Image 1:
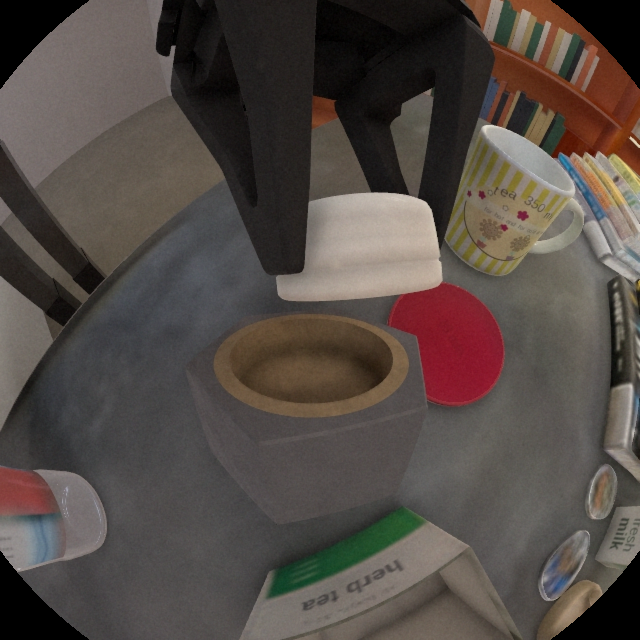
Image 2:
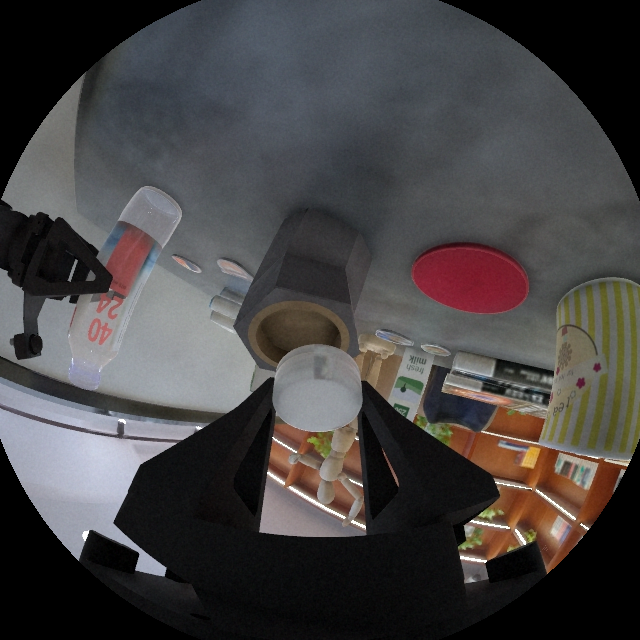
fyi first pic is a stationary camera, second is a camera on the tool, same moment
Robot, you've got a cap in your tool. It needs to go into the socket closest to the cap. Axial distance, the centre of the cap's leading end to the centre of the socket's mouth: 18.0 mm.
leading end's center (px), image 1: [360, 289]
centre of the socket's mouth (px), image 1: [311, 350]
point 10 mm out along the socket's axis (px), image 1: [311, 317]
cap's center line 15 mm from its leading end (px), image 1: [354, 231]
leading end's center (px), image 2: [317, 377]
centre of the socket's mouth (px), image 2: [298, 342]
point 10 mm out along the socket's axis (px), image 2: [296, 356]
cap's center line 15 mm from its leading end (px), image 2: [317, 399]
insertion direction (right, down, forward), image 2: [0.01, -0.65, 0.76]
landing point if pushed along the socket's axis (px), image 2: [318, 351]
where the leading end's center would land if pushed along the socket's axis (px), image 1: [355, 350]
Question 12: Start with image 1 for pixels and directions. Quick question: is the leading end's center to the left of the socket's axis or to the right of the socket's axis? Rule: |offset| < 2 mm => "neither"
right
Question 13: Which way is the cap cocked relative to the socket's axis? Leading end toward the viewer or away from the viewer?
toward
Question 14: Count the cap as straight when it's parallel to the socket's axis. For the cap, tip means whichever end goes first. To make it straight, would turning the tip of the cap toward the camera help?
No
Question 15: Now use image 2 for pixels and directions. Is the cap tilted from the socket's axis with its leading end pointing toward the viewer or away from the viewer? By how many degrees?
away, 14°
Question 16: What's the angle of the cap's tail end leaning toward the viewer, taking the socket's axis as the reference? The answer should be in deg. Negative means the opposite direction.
14
